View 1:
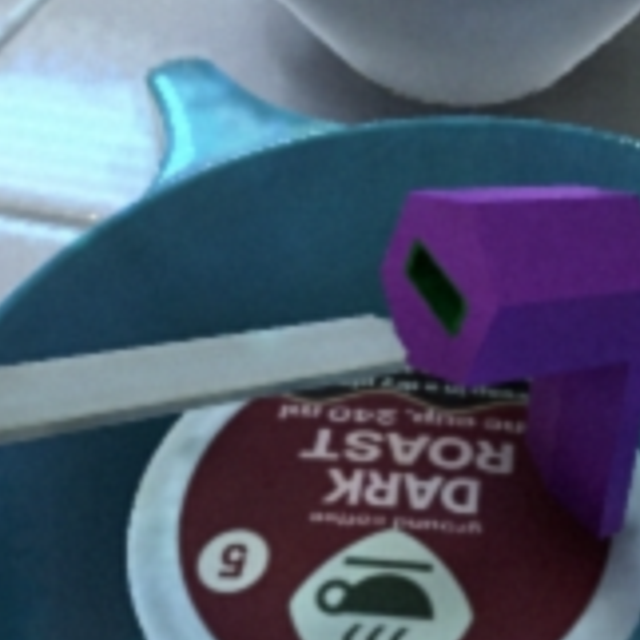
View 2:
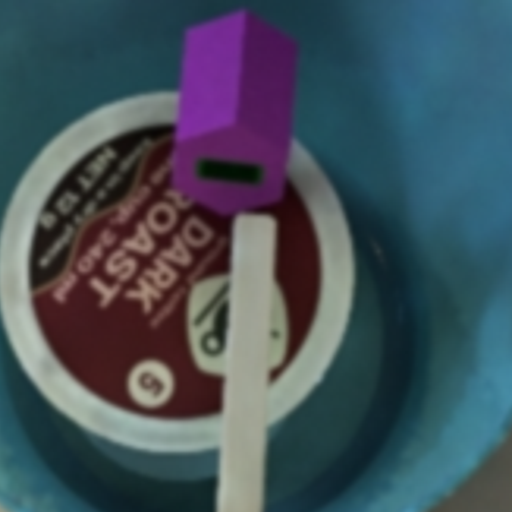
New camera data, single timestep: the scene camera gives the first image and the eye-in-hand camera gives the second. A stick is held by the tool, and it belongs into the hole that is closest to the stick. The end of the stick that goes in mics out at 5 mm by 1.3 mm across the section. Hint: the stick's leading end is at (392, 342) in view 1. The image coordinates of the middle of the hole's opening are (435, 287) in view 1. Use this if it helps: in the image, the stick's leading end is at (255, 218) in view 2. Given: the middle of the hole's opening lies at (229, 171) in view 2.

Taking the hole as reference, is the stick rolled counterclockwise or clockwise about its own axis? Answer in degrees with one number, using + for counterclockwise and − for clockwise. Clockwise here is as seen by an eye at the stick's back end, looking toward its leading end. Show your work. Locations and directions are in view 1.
Across its leading end, its midline runs from (376, 319) to (409, 366)
Matched to the hole, that would run from (376, 319) to (409, 366)
So it's rolled about 0°
=> 0
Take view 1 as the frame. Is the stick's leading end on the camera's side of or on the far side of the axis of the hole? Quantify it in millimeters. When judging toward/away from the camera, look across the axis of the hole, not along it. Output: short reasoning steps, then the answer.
View 1: leading end at (392, 342), hole at (435, 287)
View 2: leading end at (255, 218), hole at (229, 171)
Let g be the gap along the axis, d the offset away from view 1's camera, and s the offset downward in view 1
s ≈ 3.5 mm
In view 1 it looks 3.2 mm out along the axis: 0.83 g + 0.56 d - 0.01 s = 3.2
In view 2 it looks 3.5 mm across the axis (right is positive): -0.74 d + 0.68 s = 3.5
Solving: g = 4.9 mm, d = -1.5 mm
=> camera's side, 1.5 mm
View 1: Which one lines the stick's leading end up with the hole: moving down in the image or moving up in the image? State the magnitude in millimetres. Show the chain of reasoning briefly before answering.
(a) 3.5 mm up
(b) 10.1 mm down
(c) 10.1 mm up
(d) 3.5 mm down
Leading end at (392, 342), hole at (435, 287)
Gap along the axis ≈ 4.9 mm
Pushed straight in, it lands at (452, 334)
Its miss has a component of 48.7 px down in the image
Scale that way ≈ 14.04 px/mm
Offset = 48.7 / 14.04 = 3.5 mm
=> a
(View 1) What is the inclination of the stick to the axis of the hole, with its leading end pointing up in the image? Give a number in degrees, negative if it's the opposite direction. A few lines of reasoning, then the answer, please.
Leading end at (392, 342)
20 mm back along its center line: (94, 387)
If it were straight, that would be at (93, 381)
The difference has a component of 6.3 px down in the image
At about 17.6 px/mm, that's 6.3 / 17.6 = 0.4 mm
Its back end leans asin(0.4 / 20) = 1° that way, so its leading end points up in the image
=> 1
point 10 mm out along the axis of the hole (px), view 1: (310, 299)
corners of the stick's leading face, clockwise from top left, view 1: (378, 312), (412, 359), (407, 373), (374, 326)
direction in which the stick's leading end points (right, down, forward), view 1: [0.77, -0.08, 0.63]
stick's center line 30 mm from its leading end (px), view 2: (240, 444)
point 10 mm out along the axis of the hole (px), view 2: (223, 242)
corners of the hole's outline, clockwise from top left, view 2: (202, 159), (258, 165), (256, 183), (200, 177)
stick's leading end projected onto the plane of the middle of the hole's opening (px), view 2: (258, 183)
